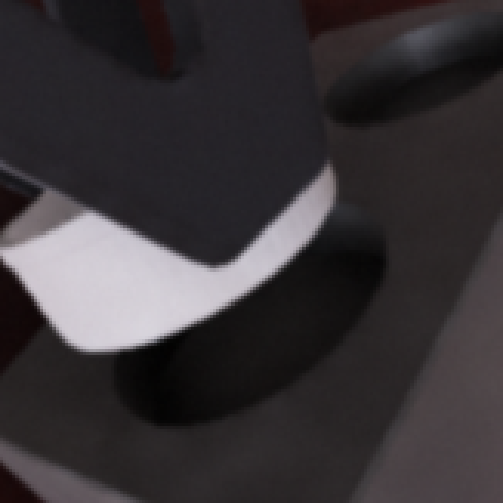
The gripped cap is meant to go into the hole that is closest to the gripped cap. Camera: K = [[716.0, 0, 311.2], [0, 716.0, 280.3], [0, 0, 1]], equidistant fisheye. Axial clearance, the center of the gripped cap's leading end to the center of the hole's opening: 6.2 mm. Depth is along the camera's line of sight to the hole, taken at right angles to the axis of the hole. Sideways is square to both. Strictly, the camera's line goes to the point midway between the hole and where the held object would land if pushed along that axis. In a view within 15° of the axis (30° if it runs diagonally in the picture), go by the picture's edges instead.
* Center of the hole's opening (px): (241, 300)
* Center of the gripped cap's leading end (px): (201, 261)
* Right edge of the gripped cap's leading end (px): (331, 183)
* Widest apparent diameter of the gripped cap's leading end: 309 px
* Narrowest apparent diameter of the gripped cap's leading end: 96 px
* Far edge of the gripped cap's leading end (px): (178, 230)
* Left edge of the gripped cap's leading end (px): (71, 341)
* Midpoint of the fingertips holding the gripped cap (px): (197, 203)
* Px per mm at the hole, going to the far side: 4.5
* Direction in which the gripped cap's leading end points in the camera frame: [0.43, 0.81, 0.39]
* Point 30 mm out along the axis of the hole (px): (85, 73)
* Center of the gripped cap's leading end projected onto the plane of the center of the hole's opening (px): (230, 302)
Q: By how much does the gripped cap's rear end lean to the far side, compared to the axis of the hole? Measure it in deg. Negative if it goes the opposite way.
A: 8
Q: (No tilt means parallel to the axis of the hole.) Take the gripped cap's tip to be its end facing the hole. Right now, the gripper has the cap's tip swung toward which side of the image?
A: Left
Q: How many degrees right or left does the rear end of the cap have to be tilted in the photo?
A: 4° left.
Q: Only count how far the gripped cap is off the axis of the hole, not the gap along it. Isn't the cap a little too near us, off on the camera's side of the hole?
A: No
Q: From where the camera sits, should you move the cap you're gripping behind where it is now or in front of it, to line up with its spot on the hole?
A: In front
